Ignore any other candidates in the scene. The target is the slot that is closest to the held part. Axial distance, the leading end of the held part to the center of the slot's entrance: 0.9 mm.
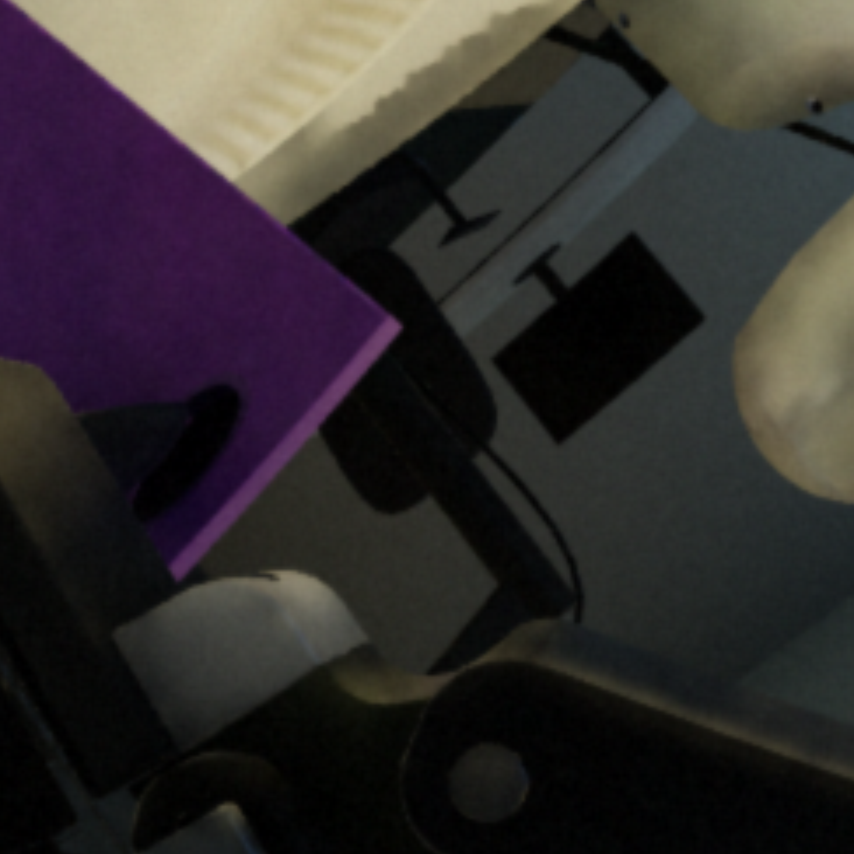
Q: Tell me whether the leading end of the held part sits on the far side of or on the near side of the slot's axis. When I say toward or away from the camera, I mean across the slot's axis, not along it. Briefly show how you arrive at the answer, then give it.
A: Leading end at (156, 455), slot at (171, 458)
Gap along the axis ≈ 0.9 mm
Pushed straight in, it lands at (158, 455)
Its miss has a component of 13.4 px to the far side
Scale that way ≈ 7.2 px/mm
Offset = 13.4 / 7.2 = 1.9 mm
=> Far side
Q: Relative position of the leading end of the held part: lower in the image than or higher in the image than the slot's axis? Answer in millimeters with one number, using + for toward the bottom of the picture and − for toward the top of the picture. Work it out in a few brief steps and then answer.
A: Leading end at (156, 455), slot at (171, 458)
Gap along the axis ≈ 0.9 mm
Pushed straight in, it lands at (158, 455)
Its miss has a component of 2.3 px toward the top of the picture
Scale that way ≈ 7.4 px/mm
Offset = 2.3 / 7.4 = 0.3 mm
=> -0.3
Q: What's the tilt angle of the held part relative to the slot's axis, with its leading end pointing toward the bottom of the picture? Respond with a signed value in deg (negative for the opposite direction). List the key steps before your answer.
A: Leading end at (156, 455)
10 mm back along its center line: (132, 460)
If it were straight, that would be at (134, 454)
The difference has a component of 6.0 px toward the bottom of the picture
At about 7.82 px/mm, that's 6.0 / 7.82 = 0.8 mm
Its tail end leans asin(0.8 / 10) = 5° that way, so its leading end points toward the top of the picture
=> -5
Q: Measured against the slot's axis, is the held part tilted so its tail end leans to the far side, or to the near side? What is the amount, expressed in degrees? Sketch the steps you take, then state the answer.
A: Leading end at (156, 455)
10 mm back along its center line: (132, 460)
If it were straight, that would be at (134, 454)
The difference has a component of 2.3 px to the far side
At about 7.57 px/mm, that's 2.3 / 7.57 = 0.3 mm
Its tail end leans asin(0.3 / 10) = 2° that way, so its leading end points to the near side
=> Far side, 2°
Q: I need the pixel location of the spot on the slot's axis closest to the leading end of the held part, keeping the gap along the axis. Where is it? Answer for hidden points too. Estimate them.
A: (170, 458)
